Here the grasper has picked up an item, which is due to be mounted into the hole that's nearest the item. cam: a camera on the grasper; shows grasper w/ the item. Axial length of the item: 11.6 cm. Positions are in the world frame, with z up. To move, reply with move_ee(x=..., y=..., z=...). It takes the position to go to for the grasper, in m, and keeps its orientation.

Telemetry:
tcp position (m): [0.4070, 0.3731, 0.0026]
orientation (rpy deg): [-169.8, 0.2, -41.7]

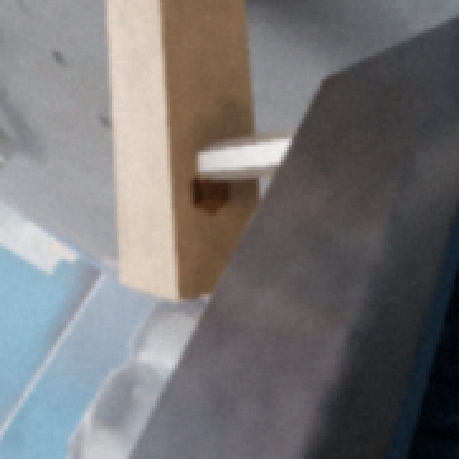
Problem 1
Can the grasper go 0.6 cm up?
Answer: move_ee(x=0.4070, y=0.3731, z=0.0086)
